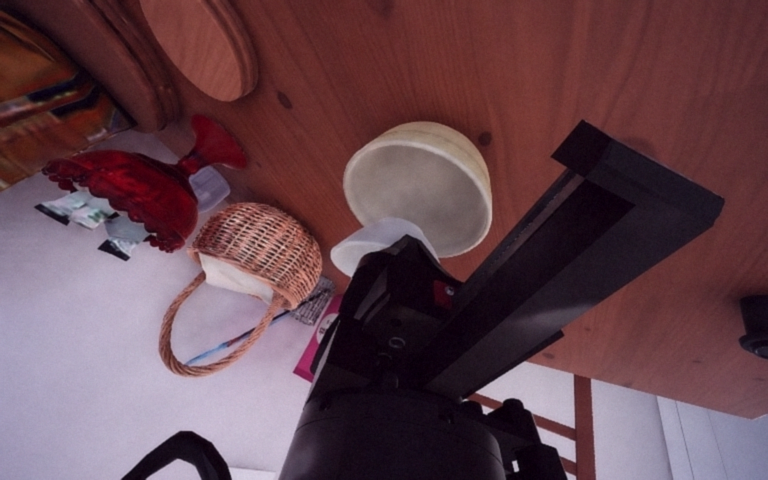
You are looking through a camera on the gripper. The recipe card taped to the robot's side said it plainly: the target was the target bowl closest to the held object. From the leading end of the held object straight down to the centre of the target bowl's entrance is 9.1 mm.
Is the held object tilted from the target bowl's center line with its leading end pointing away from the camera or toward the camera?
Toward

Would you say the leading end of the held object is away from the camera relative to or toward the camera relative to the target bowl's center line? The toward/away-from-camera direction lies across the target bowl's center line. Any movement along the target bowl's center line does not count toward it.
Away

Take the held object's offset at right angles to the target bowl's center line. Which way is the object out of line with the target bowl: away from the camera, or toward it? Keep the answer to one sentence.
It is out of line away from the camera.

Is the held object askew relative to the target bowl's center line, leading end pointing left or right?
Left

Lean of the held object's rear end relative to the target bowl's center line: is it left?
No
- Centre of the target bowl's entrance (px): (410, 211)
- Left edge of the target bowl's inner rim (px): (346, 181)
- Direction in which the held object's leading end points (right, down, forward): [0.28, -0.84, 0.47]
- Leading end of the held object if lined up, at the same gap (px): (406, 219)
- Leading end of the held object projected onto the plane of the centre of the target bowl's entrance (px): (403, 224)
